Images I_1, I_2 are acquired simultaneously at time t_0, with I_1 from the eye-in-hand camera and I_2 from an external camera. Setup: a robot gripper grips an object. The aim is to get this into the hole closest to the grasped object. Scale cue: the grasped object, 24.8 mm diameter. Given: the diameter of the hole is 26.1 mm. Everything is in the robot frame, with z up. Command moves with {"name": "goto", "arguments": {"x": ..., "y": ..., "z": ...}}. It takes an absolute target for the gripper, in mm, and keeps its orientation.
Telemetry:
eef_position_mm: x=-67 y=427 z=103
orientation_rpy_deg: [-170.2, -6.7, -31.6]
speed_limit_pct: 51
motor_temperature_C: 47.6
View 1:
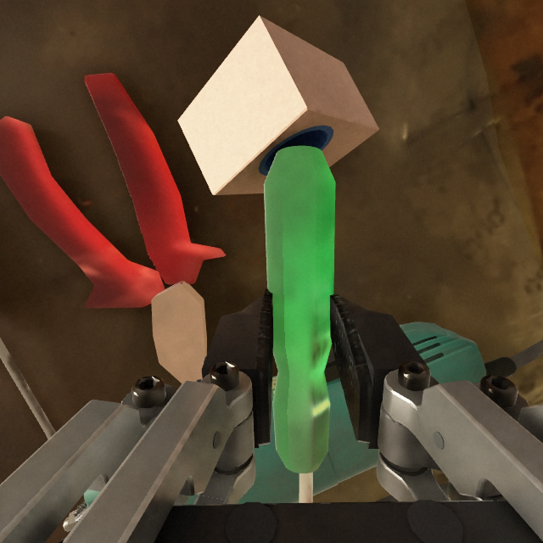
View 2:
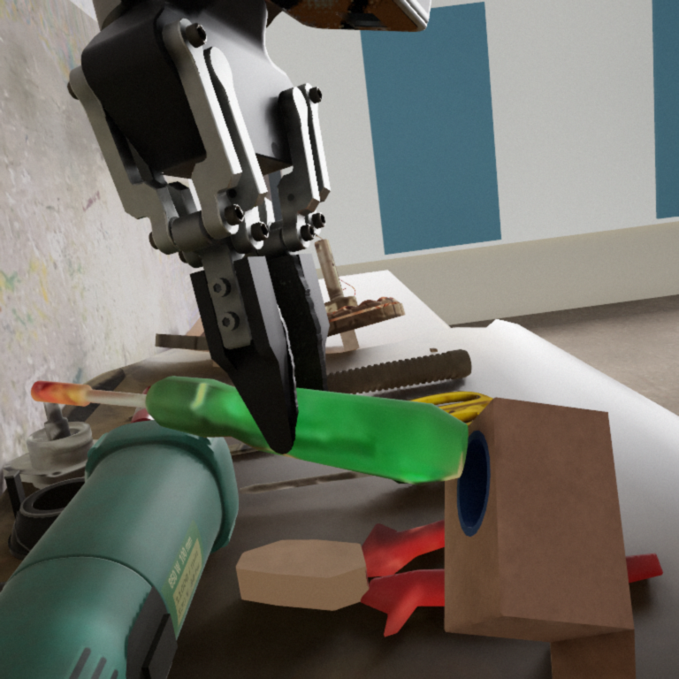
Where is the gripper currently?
x=-67 y=427 z=103
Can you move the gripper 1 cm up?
{"name": "goto", "arguments": {"x": -67, "y": 427, "z": 113}}
